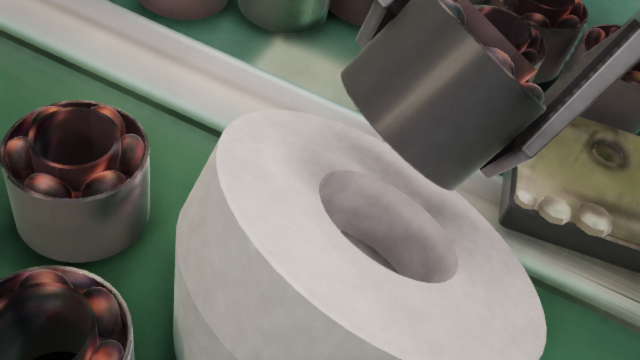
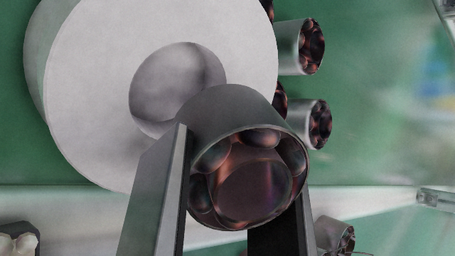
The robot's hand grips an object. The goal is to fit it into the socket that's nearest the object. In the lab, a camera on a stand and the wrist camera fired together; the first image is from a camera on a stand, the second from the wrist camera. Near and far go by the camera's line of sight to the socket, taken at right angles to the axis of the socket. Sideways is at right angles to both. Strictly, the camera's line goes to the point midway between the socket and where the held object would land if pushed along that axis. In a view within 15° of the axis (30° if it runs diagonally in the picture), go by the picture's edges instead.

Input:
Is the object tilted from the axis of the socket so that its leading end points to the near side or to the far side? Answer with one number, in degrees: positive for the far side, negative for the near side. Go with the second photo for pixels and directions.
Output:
8

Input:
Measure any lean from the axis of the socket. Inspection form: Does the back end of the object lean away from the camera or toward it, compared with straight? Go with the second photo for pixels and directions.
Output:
The back end leans 8° toward the camera.

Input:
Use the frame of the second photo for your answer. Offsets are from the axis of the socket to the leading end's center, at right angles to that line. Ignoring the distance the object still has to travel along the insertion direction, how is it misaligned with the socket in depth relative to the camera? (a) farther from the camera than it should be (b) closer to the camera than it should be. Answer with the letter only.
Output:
a

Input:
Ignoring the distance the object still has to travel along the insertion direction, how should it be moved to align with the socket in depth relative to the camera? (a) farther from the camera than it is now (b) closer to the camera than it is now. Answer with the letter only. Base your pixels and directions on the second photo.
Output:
b
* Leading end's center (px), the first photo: (398, 130)
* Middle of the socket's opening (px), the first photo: (389, 222)
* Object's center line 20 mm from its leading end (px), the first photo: (452, 79)
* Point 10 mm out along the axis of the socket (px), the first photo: (409, 196)
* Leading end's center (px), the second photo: (223, 134)
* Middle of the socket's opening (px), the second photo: (181, 94)
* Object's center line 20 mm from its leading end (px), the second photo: (238, 162)
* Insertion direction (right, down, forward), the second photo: [-0.50, -0.43, 0.75]
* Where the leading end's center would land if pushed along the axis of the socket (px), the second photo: (199, 112)
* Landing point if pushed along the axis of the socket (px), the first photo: (357, 190)
